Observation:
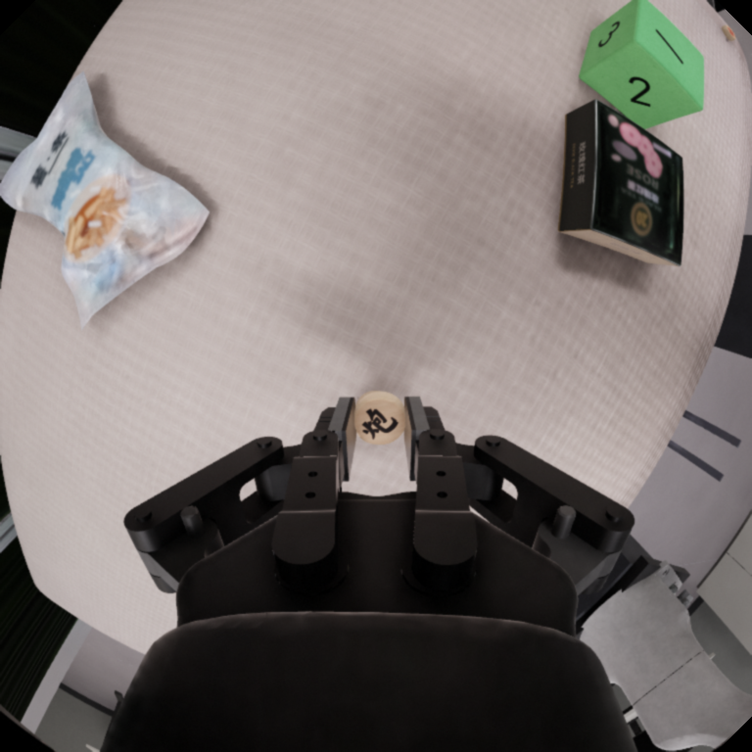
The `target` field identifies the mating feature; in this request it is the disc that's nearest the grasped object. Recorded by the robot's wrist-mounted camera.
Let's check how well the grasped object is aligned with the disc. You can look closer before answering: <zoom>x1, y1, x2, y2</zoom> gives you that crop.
<zoom>320, 340, 460, 480</zoom>
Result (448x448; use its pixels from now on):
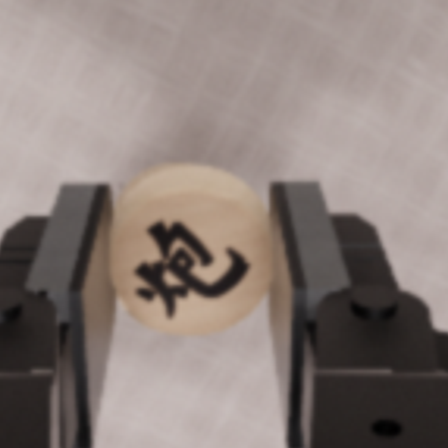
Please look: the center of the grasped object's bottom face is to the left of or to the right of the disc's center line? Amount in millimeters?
2.8 mm right
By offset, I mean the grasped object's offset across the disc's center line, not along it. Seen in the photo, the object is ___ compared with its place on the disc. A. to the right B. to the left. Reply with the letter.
A
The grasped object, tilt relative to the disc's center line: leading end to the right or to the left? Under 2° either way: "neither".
right
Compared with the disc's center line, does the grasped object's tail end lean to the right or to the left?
left
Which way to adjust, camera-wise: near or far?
Far.
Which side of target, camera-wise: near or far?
Near.
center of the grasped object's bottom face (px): (192, 235)
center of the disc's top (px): (183, 275)
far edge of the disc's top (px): (197, 336)
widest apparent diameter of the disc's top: 140 px
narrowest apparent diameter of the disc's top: 125 px
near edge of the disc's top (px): (168, 211)
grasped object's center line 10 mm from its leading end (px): (192, 263)
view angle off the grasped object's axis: 23.4°
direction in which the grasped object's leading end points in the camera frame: [0.02, -0.30, 0.95]
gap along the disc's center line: 14.5 mm
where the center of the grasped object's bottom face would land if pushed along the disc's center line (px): (183, 200)
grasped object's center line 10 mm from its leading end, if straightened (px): (199, 263)
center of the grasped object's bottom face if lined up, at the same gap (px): (191, 314)
